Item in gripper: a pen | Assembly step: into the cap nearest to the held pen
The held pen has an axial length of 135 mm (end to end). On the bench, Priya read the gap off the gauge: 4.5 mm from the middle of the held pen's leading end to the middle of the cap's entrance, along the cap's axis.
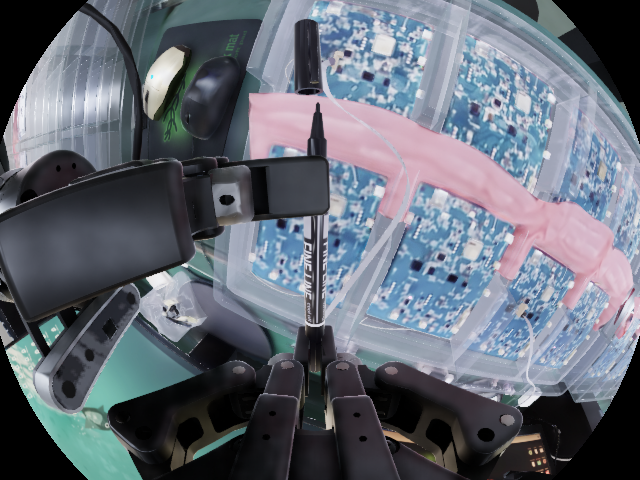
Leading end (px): [317, 102]
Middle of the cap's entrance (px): [308, 91]
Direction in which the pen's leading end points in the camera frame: [0.02, -0.94, -0.34]
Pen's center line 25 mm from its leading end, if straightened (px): [320, 166]
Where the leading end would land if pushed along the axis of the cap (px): [317, 91]
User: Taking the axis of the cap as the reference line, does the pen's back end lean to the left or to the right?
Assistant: Left
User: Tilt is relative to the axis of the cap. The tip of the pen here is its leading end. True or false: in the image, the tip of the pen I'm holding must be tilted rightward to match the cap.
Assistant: False
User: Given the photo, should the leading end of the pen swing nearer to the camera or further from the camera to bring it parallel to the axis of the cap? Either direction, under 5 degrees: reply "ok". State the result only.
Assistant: ok
